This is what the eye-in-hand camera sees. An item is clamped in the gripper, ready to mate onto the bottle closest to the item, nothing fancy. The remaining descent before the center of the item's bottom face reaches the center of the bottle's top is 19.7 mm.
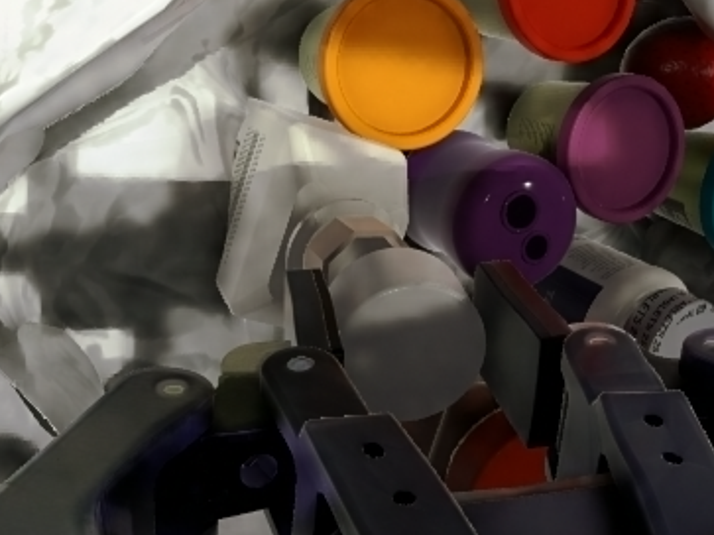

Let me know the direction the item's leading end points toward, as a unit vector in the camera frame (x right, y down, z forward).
[-0.02, -0.16, 0.99]
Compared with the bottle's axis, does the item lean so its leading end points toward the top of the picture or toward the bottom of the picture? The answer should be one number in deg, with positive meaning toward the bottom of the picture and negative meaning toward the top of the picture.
-5
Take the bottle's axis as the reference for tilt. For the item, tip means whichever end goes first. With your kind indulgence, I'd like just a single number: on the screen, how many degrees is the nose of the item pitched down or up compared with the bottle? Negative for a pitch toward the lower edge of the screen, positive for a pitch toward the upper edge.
+5°
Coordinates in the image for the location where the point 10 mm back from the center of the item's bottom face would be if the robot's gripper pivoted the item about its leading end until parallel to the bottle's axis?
[411, 333]
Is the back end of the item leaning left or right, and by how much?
Left, 10°
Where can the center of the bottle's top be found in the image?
[370, 280]
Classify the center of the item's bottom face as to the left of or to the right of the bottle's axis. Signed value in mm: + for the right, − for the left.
-2.0
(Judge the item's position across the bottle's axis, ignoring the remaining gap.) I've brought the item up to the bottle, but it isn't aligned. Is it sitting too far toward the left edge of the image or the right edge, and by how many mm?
The left edge, 2.0 mm
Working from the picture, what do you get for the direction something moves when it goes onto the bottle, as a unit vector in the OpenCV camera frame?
[-0.19, -0.08, 0.98]
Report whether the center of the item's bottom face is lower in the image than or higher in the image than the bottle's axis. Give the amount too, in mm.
1.4 mm lower
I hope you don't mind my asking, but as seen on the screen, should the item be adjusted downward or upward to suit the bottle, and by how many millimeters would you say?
Upward, 1.4 mm
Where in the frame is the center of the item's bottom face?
[393, 316]
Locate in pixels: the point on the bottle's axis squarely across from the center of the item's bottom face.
[402, 309]
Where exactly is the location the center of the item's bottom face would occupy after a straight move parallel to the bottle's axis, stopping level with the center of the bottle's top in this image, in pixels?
[362, 287]
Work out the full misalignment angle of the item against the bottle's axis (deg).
11
